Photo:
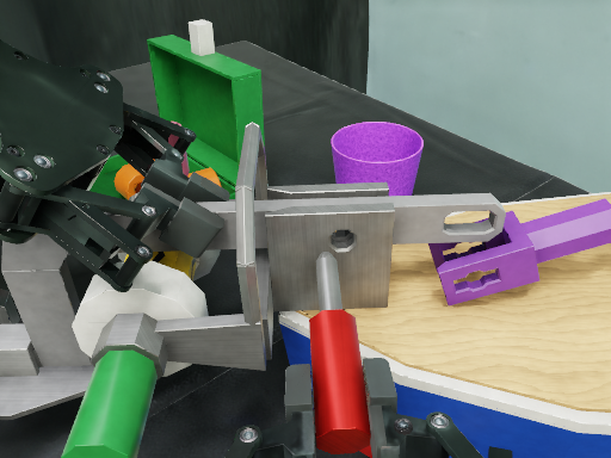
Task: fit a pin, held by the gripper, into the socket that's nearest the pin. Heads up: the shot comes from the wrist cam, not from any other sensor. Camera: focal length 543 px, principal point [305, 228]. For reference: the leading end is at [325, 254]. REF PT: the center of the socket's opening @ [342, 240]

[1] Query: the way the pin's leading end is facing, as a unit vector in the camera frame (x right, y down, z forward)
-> [-0.04, -0.69, 0.73]
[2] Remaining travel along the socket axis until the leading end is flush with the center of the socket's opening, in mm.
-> 5 mm
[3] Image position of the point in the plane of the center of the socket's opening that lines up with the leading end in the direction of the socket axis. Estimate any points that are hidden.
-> [325, 247]
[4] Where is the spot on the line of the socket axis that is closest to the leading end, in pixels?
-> [343, 247]
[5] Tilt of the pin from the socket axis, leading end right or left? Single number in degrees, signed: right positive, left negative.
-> -1
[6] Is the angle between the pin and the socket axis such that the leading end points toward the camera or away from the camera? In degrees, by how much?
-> 8° toward
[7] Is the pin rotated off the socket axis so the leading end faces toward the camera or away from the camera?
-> Toward
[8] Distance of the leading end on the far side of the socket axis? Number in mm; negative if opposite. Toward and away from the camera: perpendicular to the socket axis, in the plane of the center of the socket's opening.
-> 3
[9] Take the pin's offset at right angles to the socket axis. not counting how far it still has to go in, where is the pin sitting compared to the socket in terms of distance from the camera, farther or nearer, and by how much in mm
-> farther, 3 mm
